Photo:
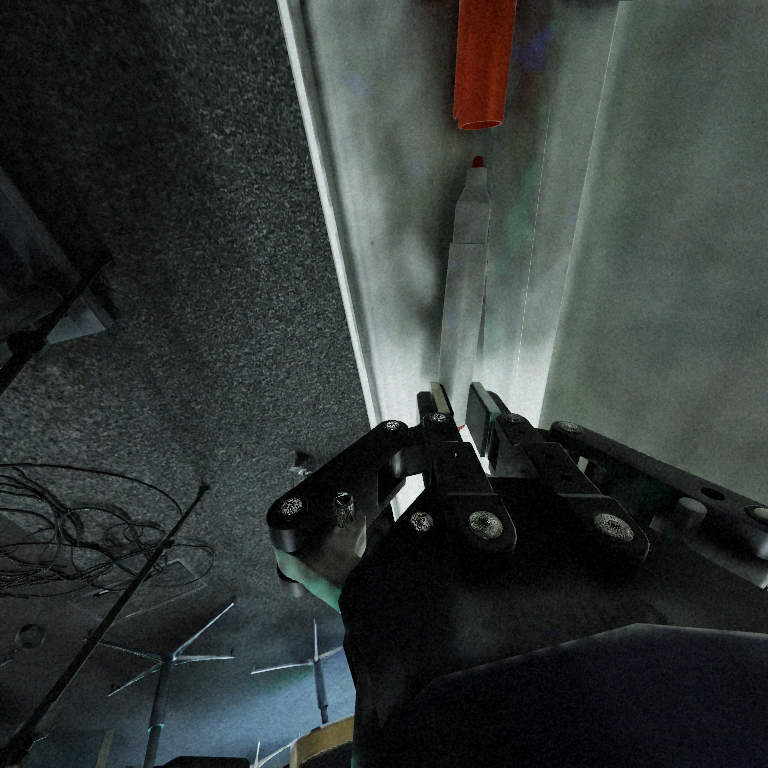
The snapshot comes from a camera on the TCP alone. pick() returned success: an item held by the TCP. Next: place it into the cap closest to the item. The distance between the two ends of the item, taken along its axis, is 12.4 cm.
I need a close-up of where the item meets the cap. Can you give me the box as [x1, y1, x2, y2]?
[400, 20, 570, 190]
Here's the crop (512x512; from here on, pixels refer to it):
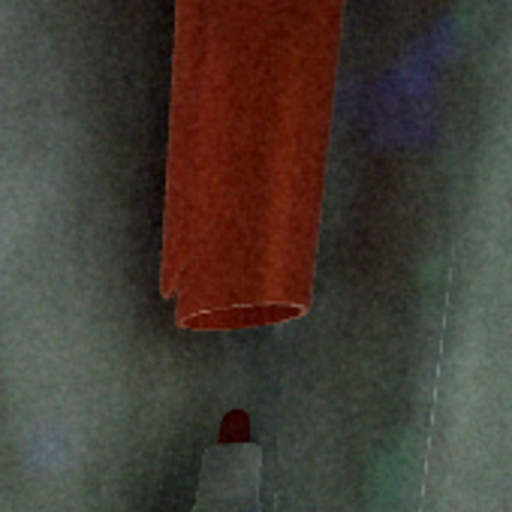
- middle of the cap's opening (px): x=241, y=317
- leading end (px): x=236, y=409
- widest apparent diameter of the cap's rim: 120 px
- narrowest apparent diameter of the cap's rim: 21 px
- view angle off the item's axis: 79.3°
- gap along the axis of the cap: 9 mm
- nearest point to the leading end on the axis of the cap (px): x=233, y=411
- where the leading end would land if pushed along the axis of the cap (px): x=245, y=313
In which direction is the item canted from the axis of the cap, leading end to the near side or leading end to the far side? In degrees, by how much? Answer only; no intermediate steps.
6.0° to the far side
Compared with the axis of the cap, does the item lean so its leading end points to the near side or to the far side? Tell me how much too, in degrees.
6.0° to the far side
